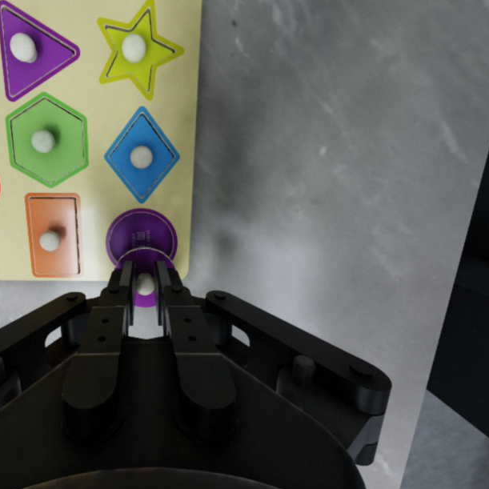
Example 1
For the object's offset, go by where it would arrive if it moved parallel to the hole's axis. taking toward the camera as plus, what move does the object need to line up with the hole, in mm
+21.0 mm

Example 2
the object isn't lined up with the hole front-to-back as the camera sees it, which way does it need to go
forward, toward the camera

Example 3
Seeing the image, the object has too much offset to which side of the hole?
The right

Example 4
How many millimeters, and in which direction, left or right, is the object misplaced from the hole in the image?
2.3 mm, right

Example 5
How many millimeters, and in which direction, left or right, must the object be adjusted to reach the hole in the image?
2.3 mm, left
